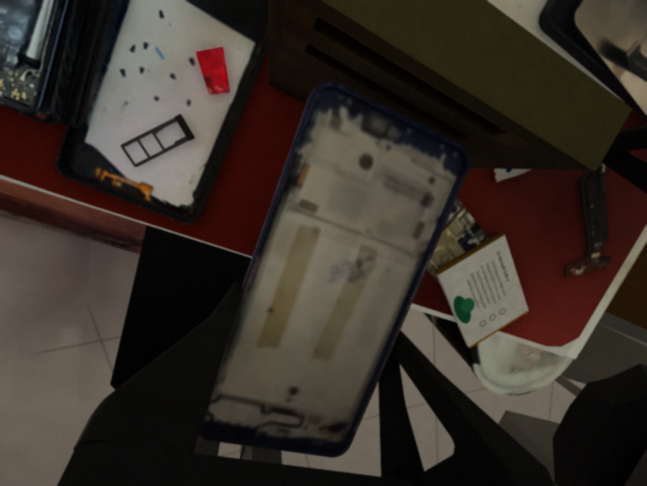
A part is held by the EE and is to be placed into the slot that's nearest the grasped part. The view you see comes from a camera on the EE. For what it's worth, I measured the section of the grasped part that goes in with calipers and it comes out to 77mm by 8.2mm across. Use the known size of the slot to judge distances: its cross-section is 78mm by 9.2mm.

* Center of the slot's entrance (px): [392, 97]
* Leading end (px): [401, 116]
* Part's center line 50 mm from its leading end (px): [357, 227]
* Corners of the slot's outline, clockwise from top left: [307, 42], [472, 138], [459, 140], [304, 51]
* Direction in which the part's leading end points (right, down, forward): [0.36, -0.93, -0.12]
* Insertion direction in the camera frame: [0.40, -0.90, -0.16]
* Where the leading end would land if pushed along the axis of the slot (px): [406, 105]

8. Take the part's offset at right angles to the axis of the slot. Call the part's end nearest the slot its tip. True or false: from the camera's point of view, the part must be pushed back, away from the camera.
False

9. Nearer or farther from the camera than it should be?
farther

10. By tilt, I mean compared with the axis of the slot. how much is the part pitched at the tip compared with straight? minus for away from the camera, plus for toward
-2°

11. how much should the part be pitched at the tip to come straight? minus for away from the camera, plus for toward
+2°

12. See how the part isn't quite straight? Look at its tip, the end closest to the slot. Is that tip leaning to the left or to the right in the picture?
Left
